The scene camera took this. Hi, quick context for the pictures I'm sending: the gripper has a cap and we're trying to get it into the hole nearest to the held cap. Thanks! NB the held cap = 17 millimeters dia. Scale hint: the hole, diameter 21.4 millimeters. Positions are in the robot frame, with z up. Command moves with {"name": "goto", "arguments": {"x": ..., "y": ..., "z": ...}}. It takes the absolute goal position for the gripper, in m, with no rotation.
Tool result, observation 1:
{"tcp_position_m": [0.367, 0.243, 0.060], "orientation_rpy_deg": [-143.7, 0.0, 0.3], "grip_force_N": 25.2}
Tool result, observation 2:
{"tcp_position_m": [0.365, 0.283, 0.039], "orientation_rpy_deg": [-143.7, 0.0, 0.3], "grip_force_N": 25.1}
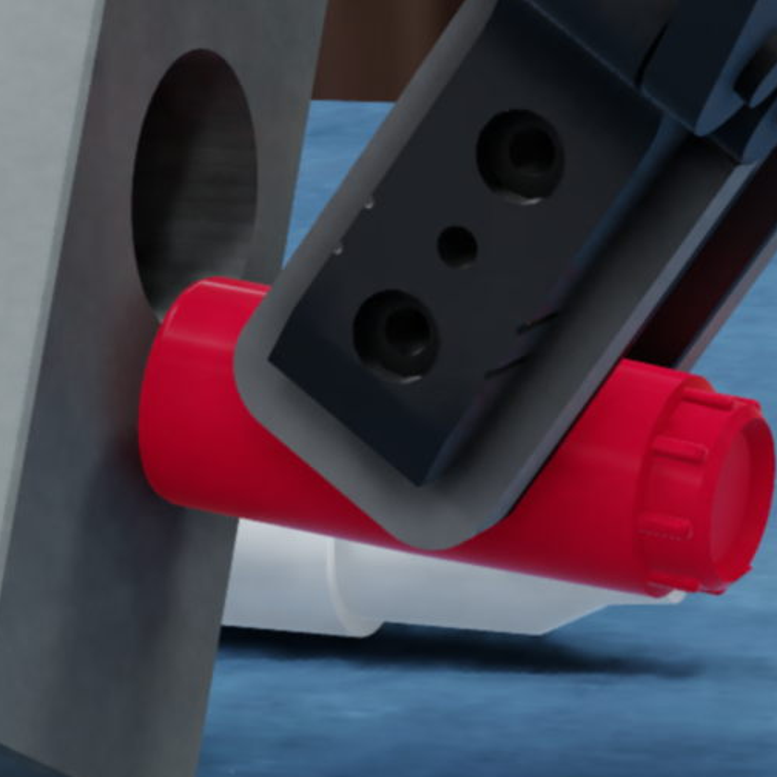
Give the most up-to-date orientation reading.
[-143.7, 0.0, 0.3]
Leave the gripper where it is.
{"name": "goto", "arguments": {"x": 0.365, "y": 0.283, "z": 0.039}}
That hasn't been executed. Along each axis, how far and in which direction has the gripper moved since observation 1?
[-0.002, 0.040, -0.021]
